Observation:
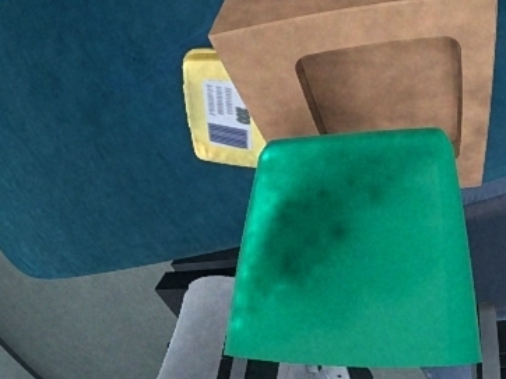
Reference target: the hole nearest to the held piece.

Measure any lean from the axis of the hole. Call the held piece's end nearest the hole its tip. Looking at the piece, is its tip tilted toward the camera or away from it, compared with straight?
toward

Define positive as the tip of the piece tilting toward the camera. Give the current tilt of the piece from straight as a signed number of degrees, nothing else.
8.9

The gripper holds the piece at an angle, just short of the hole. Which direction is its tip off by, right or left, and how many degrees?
Right, 2.1 degrees

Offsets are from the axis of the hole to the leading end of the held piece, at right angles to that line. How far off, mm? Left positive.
8.3 mm

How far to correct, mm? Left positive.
-8.3 mm

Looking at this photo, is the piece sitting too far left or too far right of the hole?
It's sitting too far left.
